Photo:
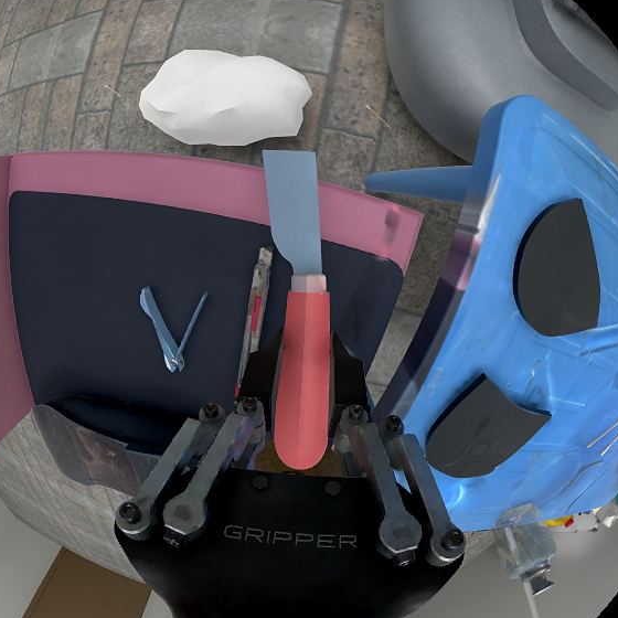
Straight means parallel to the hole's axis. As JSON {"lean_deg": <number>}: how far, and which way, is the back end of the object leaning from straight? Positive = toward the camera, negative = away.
{"lean_deg": -10}
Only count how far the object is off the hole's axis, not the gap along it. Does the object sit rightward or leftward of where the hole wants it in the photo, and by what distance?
Leftward, 2.0 mm
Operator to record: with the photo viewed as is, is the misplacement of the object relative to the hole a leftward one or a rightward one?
Leftward
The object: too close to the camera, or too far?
Too close
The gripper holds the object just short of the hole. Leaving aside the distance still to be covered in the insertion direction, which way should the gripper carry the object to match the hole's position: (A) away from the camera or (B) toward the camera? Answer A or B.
A
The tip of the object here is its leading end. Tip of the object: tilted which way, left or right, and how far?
10° to the right
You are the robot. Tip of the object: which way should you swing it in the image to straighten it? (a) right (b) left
b
